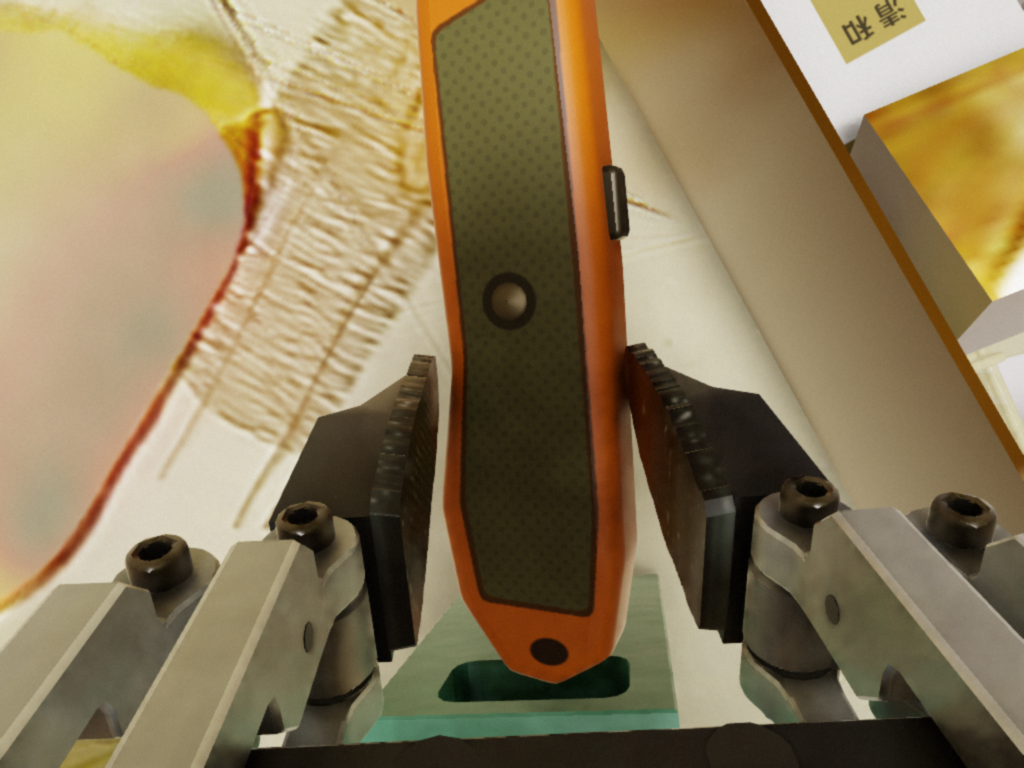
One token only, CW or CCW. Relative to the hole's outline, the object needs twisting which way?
CCW
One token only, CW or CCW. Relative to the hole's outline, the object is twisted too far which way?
CW
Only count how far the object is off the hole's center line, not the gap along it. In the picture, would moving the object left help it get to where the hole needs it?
Yes
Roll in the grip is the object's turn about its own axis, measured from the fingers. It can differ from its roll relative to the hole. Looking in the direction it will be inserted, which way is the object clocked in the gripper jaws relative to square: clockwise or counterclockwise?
Clockwise
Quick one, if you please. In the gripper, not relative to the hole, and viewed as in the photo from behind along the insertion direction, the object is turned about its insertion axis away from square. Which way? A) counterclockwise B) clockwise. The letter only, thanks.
B
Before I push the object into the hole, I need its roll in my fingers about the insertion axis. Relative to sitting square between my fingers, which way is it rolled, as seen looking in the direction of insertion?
Clockwise
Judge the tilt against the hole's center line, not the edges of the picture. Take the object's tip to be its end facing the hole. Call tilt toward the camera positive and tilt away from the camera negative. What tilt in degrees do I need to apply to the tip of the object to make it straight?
+9°
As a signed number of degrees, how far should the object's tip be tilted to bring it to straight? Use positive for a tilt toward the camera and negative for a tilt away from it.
+9°
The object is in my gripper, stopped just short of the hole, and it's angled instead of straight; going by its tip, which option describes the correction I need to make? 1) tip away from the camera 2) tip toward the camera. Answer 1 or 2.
2
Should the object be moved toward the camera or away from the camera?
away from the camera
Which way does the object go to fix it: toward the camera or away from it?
Away from the camera, 8.9 mm.
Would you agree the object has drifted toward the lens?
Yes
